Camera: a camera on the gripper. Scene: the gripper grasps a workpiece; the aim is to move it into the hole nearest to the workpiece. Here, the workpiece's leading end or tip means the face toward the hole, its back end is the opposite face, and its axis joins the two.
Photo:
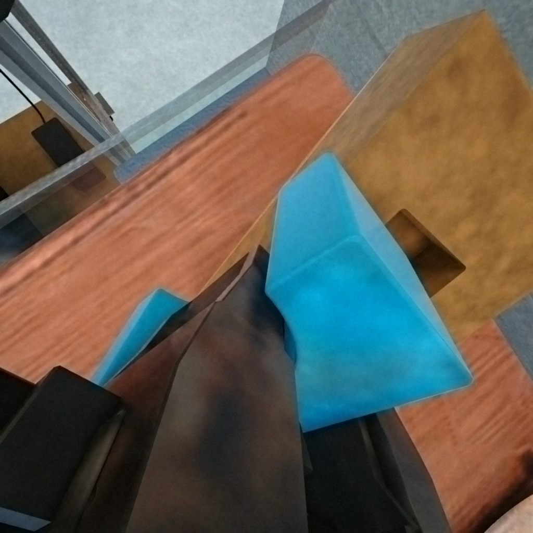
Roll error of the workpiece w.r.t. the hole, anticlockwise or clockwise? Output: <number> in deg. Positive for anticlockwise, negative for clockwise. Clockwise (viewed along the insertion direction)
-10
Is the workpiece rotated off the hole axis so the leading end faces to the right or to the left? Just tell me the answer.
right
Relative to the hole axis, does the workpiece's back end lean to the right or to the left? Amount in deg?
11 deg left
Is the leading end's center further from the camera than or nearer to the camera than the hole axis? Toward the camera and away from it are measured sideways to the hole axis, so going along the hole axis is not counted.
nearer
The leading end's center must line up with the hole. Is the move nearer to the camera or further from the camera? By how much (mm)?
28.3 mm further
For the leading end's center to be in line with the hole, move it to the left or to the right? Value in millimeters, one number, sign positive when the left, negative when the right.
-21.6
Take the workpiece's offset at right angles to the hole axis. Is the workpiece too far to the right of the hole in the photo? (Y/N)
N
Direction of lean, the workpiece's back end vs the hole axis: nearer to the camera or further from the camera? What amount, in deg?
1 deg further
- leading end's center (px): (257, 283)
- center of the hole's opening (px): (352, 314)
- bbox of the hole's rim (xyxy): [251, 206, 467, 387]
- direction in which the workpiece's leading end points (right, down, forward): [0.09, -0.59, 0.80]
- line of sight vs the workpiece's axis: 40 deg
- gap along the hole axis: 8.3 mm
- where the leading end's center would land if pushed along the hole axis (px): (255, 266)
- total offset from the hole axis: 35.6 mm
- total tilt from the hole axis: 11 deg
